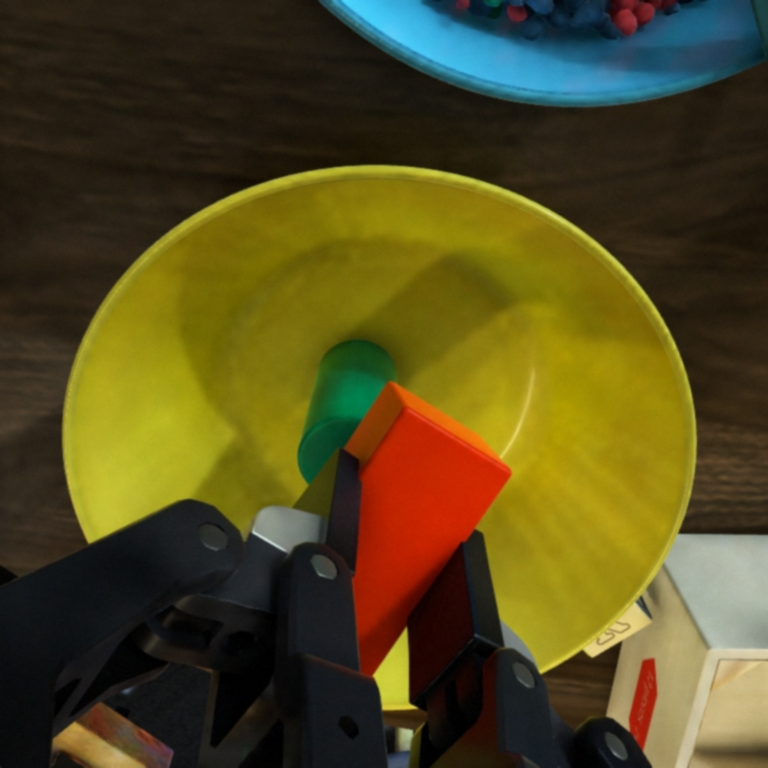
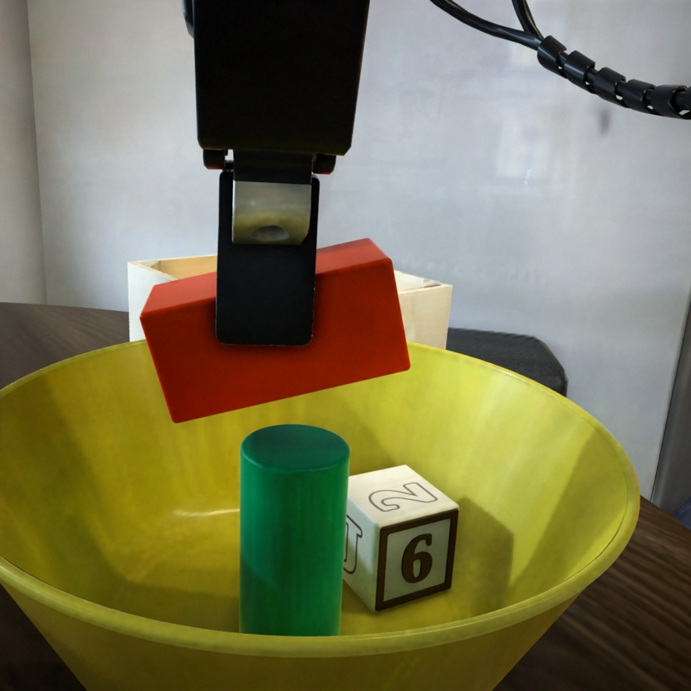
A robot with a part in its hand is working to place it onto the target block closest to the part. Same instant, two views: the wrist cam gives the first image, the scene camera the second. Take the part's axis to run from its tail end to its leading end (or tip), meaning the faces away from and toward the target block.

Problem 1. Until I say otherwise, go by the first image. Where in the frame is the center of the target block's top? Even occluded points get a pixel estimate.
(347, 461)
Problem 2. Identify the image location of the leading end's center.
(371, 502)
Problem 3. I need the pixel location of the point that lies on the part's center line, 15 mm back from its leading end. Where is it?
(378, 526)
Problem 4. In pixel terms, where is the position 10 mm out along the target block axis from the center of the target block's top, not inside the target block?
(345, 481)
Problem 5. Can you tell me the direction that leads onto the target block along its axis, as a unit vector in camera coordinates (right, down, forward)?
[0.01, -0.42, 0.91]
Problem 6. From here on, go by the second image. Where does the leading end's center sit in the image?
(290, 378)
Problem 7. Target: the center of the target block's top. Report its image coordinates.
(295, 444)
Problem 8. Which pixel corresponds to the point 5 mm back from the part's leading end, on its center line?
(286, 361)
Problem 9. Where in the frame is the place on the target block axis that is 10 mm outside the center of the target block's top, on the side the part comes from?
(297, 409)
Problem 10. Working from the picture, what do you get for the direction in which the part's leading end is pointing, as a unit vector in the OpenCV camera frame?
[0.19, 0.92, 0.34]
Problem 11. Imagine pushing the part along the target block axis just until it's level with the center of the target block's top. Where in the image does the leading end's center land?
(288, 433)
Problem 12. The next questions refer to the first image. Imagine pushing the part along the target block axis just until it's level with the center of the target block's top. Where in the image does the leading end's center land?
(372, 470)
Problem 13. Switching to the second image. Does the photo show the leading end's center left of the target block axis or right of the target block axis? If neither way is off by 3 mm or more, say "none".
none
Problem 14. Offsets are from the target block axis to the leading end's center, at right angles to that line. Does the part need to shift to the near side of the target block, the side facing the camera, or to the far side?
near
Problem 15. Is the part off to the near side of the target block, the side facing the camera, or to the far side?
far
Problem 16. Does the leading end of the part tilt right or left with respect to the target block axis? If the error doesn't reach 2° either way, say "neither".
Right
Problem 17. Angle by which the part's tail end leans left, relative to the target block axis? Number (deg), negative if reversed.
14.6
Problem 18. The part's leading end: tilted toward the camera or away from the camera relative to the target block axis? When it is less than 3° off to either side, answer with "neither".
neither
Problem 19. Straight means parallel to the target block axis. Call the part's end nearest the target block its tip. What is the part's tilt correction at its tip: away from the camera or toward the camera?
The tip needs 2.1° toward the camera.
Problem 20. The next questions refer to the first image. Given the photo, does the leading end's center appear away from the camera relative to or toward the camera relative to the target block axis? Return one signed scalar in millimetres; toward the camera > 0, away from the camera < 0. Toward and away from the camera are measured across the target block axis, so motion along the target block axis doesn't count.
-2.2
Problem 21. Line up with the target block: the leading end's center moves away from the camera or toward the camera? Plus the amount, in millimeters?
2.2 mm toward
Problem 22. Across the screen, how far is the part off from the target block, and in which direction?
7.1 mm to the right
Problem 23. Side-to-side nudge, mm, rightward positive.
-7.1 mm
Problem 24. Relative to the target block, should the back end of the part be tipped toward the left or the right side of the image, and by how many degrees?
Toward the left side, 6.6 degrees
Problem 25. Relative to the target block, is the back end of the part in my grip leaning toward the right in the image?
Yes
